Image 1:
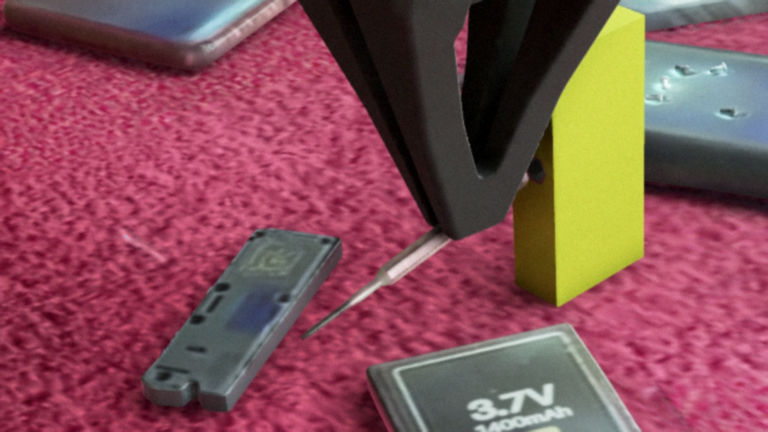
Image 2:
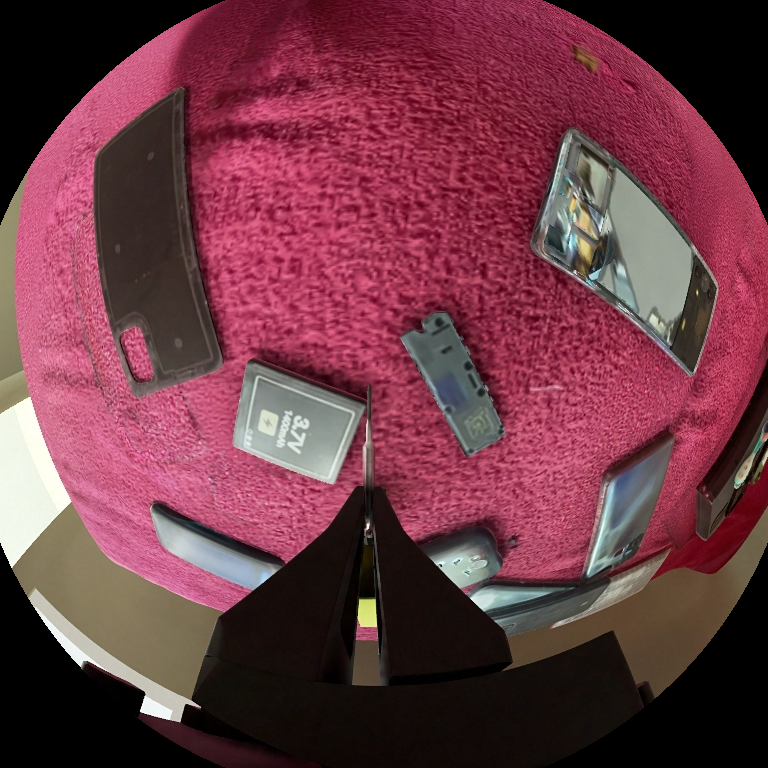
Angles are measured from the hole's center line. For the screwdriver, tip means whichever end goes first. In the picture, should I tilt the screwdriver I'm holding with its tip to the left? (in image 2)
No

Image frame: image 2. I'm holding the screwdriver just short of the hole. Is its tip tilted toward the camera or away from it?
Toward the camera.

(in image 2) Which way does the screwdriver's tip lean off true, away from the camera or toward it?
Toward

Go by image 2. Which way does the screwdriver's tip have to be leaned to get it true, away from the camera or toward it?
Away
